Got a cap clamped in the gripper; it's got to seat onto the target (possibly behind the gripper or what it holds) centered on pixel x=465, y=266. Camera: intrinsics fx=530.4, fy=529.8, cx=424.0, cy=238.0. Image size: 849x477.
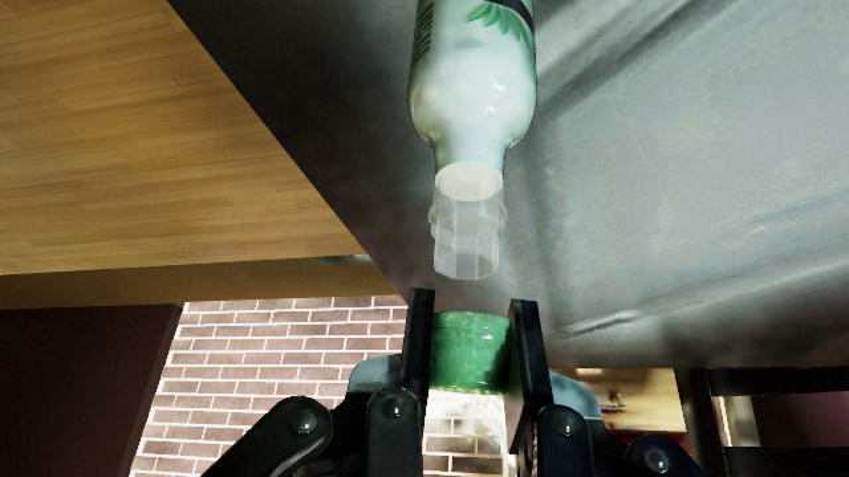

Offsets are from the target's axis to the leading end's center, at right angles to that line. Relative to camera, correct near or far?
Far

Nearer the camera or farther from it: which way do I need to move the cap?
Farther from it.

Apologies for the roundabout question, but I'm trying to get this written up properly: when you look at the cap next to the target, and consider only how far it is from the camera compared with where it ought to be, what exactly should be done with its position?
Move it farther from the camera

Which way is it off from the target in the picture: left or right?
Right

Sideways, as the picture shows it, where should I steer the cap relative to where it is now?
Further left

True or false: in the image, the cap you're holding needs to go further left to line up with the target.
True

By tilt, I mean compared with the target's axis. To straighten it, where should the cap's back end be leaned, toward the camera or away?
It should be leaned toward the camera.

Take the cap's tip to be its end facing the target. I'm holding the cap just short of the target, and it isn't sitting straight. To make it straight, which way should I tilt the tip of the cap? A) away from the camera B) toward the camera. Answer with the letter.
A

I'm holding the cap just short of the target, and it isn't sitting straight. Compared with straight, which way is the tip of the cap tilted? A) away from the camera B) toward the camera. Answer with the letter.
B
